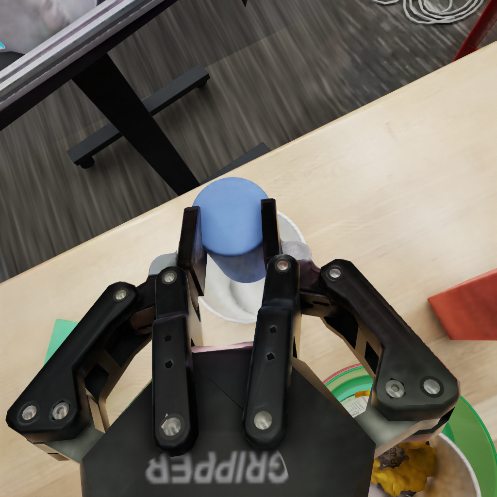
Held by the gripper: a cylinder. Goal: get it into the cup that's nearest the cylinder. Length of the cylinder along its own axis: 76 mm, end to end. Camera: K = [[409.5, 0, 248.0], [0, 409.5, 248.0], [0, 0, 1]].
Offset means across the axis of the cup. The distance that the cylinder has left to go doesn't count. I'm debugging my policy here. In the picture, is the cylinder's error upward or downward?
Upward
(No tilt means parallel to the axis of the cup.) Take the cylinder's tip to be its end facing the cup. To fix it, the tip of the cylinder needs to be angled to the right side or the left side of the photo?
It needs to be angled to the right side.
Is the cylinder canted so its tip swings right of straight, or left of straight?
Left
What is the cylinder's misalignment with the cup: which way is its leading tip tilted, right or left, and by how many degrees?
Left, 3.2 degrees
